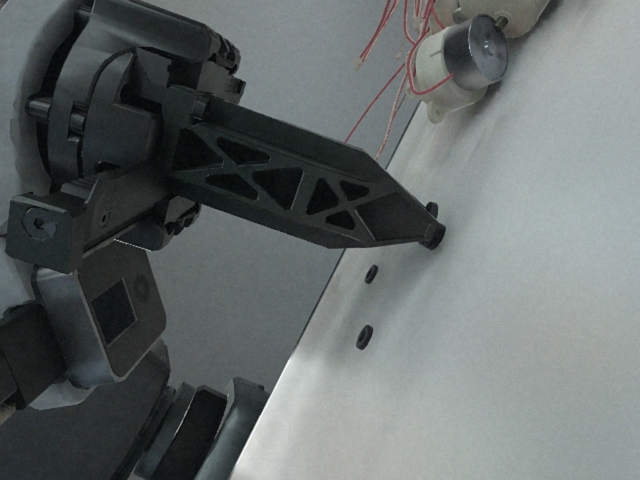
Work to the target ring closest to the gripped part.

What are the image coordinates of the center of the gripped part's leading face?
(432, 217)
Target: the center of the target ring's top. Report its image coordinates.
(425, 231)
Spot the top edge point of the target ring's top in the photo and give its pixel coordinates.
(433, 218)
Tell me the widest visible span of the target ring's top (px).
29
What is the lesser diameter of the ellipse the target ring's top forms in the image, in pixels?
8
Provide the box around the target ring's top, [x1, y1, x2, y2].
[417, 218, 434, 244]
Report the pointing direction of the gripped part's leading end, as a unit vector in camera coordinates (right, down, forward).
[0.97, 0.25, 0.05]
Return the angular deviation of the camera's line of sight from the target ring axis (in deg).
73.4
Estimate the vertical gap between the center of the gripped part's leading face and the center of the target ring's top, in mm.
2
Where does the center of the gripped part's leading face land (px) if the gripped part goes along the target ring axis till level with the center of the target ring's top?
(438, 221)
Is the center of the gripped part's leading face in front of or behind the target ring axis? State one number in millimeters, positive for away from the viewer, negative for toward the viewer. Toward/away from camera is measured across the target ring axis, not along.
-7
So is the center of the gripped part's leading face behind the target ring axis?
no
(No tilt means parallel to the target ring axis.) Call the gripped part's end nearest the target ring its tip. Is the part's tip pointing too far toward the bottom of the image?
No
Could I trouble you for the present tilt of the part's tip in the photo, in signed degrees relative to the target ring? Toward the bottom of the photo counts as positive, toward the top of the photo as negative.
-13.9°
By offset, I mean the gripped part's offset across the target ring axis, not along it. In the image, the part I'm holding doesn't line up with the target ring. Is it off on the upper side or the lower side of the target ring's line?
upper
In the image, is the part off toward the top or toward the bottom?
Top
